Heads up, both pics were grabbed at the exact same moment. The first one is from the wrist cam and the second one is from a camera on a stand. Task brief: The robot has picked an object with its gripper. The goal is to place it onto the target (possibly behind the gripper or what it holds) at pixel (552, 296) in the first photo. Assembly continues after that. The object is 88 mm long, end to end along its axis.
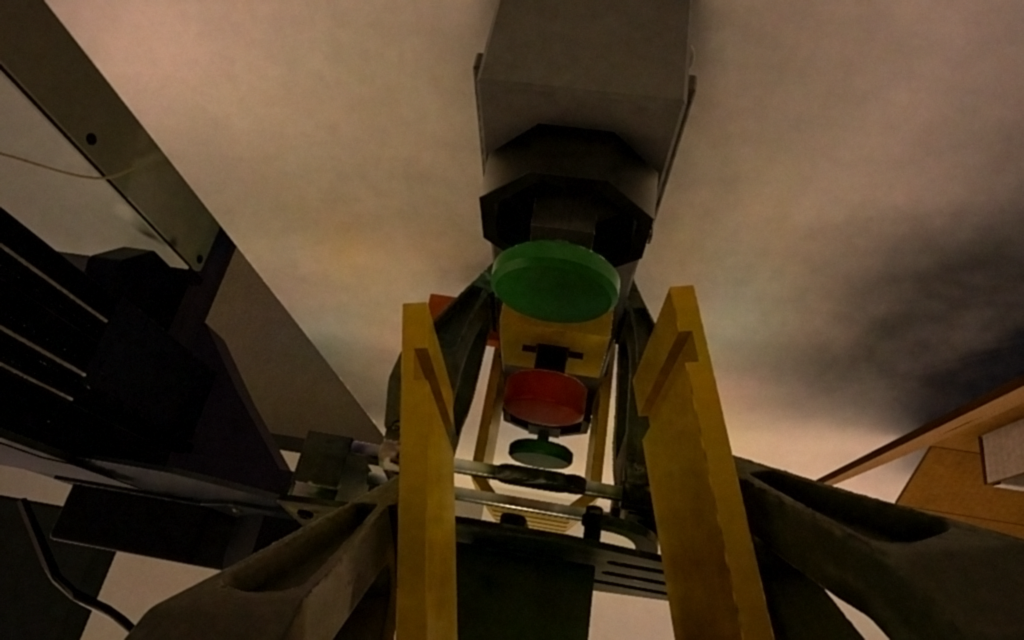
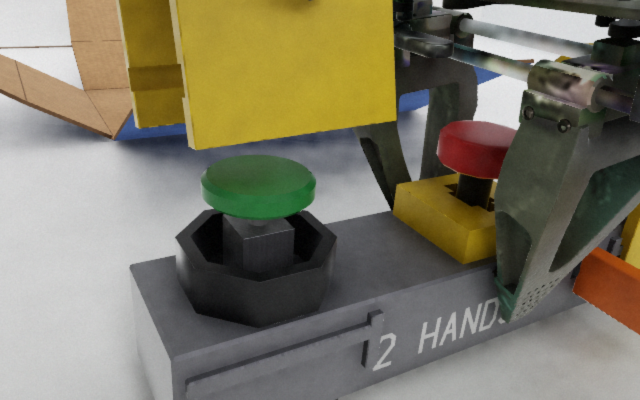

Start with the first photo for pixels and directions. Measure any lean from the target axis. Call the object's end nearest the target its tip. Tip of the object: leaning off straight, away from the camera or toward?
Away

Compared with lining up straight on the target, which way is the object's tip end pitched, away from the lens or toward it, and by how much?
Away from the lens, 2°

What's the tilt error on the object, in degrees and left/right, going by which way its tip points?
13° left

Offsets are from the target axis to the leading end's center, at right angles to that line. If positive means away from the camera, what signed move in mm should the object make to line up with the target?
+1.7 mm

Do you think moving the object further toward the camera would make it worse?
Yes
